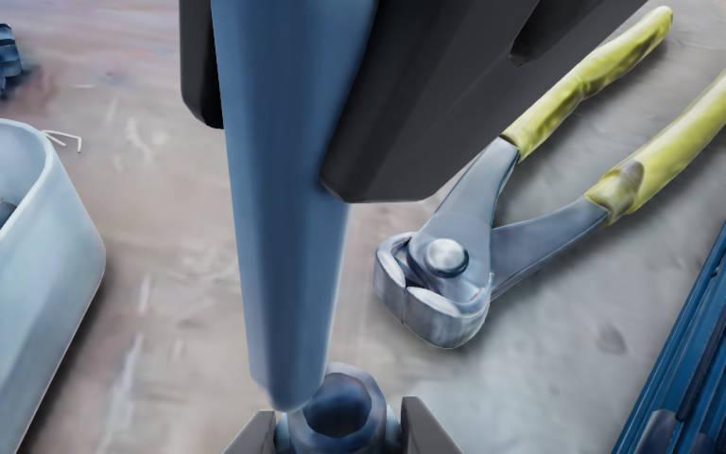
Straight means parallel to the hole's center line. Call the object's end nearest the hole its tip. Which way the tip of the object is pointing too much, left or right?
It points too much to the left.

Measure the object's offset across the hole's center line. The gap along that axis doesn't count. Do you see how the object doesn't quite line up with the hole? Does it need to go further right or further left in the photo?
It needs to go further right.

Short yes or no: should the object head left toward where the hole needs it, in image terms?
No

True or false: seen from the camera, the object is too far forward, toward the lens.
False

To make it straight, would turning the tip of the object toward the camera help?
Yes

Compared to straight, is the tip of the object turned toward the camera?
No
